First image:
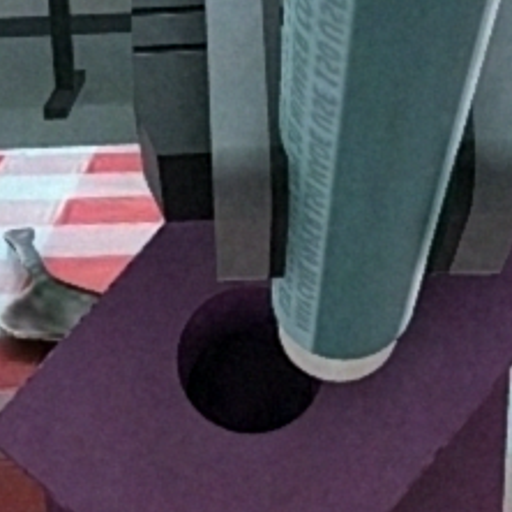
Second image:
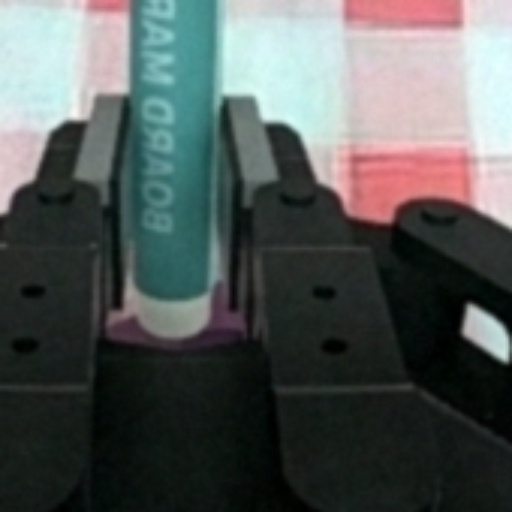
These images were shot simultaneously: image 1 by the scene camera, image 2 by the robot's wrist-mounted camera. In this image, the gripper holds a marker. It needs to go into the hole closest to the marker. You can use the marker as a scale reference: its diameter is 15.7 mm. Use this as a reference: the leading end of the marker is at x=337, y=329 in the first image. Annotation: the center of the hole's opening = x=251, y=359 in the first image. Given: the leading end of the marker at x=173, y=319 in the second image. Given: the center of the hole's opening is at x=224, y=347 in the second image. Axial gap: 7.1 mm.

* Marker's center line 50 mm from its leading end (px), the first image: x=374, y=97
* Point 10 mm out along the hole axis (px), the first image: x=251, y=347
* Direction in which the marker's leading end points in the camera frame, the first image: [0.04, 0.35, 0.94]
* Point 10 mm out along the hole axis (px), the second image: x=225, y=301
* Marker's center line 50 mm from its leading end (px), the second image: x=175, y=79
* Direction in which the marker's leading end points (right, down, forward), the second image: [-0.03, 0.94, 0.35]
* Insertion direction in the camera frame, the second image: [-0.02, 0.99, 0.13]
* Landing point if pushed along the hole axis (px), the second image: x=173, y=352
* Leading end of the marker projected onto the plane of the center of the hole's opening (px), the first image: x=333, y=338
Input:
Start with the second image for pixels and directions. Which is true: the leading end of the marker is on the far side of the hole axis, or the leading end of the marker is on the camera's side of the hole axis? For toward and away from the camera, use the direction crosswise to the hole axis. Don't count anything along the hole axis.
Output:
Camera's side
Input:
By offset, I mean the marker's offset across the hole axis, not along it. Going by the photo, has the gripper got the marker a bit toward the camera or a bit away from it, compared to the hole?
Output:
A bit toward the camera, 2.7 mm.
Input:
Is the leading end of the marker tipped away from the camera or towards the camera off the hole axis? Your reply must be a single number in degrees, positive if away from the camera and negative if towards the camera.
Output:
13.5
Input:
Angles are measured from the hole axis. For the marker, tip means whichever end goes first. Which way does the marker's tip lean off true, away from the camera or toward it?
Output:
Away
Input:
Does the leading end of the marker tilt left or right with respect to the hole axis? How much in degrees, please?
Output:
Left, 0.5°
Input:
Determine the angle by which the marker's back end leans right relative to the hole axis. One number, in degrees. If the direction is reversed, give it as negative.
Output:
0.5
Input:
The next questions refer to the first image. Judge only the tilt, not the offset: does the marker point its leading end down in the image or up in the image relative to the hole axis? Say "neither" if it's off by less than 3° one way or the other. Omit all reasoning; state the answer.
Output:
Down
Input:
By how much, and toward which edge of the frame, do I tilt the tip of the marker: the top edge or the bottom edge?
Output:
13.5° toward the top edge
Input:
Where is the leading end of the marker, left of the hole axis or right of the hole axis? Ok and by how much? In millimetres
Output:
Right, 10.1 mm
